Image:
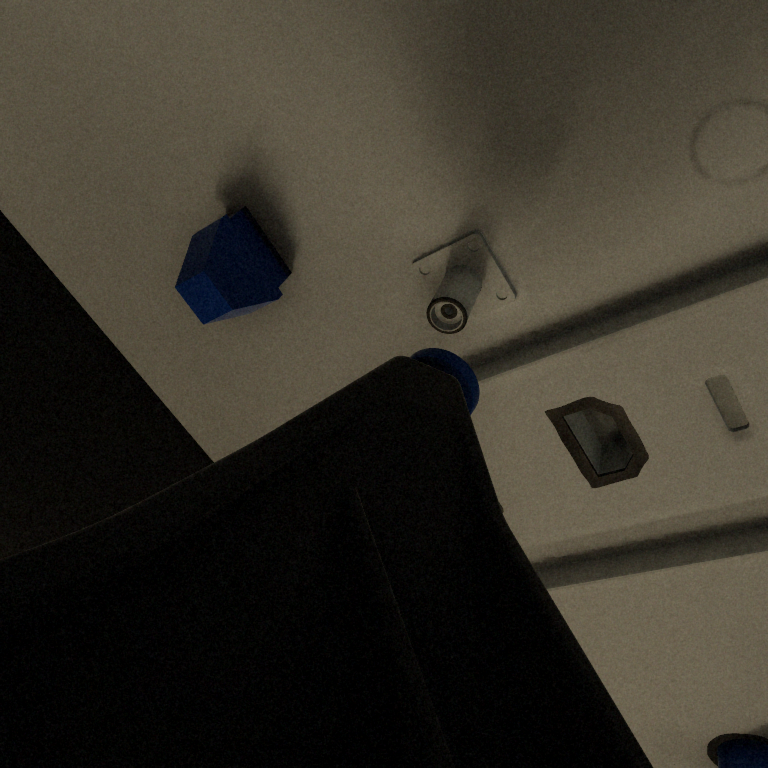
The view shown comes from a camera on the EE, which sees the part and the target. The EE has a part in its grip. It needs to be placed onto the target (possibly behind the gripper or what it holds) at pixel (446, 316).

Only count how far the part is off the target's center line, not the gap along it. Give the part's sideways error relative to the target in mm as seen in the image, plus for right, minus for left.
+4.3 mm
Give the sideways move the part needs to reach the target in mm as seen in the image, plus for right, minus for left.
-4.3 mm
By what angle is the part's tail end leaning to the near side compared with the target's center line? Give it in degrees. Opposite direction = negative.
3
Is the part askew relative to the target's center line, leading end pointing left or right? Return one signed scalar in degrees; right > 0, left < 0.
10
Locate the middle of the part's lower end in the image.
(440, 384)
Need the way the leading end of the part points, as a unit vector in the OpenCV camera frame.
[0.43, -0.45, 0.78]
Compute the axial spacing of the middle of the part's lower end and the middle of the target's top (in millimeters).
21.9 mm
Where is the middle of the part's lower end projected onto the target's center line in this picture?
(417, 377)
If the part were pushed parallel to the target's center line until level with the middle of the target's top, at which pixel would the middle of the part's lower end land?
(467, 322)
